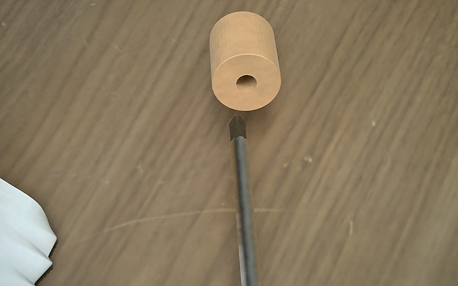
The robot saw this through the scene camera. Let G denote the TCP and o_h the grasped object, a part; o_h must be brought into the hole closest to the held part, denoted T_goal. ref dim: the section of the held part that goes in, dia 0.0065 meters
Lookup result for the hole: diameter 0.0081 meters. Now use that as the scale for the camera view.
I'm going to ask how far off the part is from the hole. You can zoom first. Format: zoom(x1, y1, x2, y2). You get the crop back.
zoom(160, 60, 290, 190)
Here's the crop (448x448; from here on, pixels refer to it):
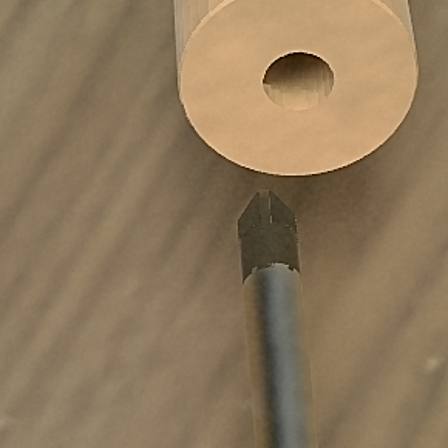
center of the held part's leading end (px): (264, 195)
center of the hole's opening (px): (298, 81)
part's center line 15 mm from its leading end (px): (273, 294)
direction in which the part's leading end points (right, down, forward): [-0.06, -0.76, 0.65]
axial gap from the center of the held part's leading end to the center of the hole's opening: 10.0 mm
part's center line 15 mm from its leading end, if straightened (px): (271, 277)
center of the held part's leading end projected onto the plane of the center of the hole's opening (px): (260, 143)
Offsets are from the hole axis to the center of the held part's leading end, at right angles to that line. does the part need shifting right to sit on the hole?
yes
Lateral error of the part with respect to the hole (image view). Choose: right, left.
Left
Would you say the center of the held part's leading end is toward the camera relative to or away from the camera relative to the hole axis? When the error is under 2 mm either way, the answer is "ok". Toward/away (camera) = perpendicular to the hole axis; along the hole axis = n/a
away
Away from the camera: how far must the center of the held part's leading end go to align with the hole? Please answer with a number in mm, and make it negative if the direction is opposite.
-8.3
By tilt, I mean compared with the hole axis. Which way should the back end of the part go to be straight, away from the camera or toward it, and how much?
Toward the camera, 10 degrees.
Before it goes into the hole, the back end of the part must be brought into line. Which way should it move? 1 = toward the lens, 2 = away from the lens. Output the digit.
1
